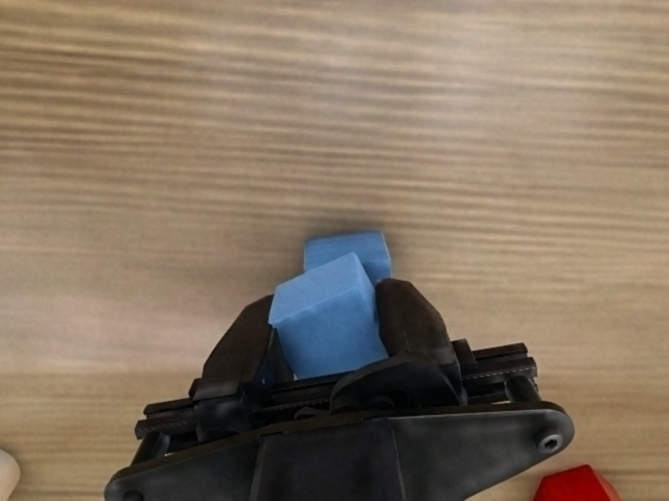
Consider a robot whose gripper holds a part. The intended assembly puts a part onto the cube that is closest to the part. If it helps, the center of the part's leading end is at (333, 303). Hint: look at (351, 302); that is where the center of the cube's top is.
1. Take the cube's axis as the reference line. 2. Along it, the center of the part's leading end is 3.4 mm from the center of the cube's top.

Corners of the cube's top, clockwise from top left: (303, 269), (391, 259), (396, 333), (313, 342)
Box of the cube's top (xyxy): [303, 259, 396, 342]
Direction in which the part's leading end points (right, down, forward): [0.01, -0.36, 0.93]
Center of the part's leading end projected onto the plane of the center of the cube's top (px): (332, 298)
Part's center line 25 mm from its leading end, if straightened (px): (337, 345)
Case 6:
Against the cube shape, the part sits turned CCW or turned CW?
CCW
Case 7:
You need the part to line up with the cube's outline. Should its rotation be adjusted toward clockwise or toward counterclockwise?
It should be adjusted toward clockwise.
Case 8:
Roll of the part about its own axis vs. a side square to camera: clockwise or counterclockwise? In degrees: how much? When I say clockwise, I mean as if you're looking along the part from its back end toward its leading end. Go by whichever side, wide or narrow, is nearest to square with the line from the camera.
Counterclockwise, 29°
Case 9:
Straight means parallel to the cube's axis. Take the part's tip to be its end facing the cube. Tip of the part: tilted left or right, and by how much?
Right by 4°
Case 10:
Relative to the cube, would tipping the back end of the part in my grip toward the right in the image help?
Yes
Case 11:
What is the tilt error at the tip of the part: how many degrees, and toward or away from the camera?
3° away from the camera
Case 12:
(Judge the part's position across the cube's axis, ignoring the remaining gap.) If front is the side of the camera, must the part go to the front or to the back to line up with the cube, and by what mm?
To the back, 2.4 mm.
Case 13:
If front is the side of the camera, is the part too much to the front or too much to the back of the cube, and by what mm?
Too much to the front, 2.4 mm.
